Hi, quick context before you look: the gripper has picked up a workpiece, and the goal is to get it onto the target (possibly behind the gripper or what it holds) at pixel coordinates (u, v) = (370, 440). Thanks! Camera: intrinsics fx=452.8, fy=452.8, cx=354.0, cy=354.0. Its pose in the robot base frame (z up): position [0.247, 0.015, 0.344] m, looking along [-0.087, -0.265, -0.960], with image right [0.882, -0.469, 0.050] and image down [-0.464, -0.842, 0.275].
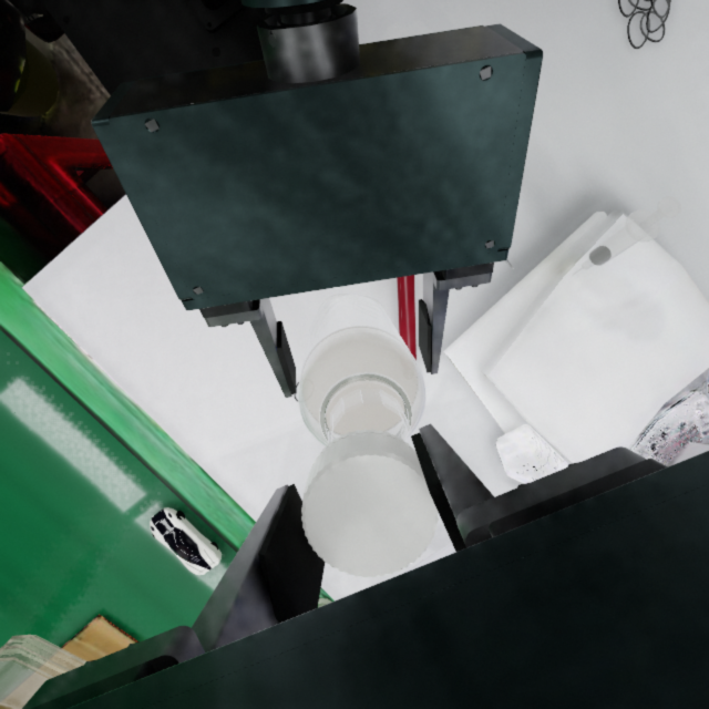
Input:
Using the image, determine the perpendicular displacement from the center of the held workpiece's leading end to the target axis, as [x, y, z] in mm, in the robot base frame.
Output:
[2.6, -2.6, 0.0]

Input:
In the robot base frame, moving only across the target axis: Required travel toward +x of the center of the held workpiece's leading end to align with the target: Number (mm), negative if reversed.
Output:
3

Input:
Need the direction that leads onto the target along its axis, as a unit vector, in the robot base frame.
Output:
[0.00, 0.00, -1.00]

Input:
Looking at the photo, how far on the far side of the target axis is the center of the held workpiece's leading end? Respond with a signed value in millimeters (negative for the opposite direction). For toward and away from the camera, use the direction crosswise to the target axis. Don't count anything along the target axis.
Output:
-2

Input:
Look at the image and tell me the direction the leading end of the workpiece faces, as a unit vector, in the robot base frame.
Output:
[-0.01, -0.13, -0.99]

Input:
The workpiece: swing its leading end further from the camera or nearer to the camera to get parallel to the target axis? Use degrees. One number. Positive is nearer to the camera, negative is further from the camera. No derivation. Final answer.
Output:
7.0

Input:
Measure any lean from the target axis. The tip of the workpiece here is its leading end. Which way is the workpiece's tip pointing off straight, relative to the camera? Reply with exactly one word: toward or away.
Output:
away

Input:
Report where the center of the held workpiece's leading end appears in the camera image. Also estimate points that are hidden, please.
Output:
(368, 486)

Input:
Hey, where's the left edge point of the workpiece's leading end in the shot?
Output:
(308, 495)

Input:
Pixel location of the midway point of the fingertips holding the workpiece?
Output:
(368, 492)

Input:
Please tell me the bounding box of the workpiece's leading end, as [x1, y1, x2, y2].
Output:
[307, 428, 428, 542]

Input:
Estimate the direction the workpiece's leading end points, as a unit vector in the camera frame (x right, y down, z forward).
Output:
[0.00, -0.16, 0.99]

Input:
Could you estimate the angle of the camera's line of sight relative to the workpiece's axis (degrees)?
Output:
25.7°

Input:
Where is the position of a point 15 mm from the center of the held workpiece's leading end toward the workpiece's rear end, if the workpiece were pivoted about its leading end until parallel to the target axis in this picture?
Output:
(372, 516)

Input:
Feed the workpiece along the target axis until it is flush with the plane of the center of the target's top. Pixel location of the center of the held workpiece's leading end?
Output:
(361, 438)

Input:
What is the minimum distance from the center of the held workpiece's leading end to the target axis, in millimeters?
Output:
4 mm
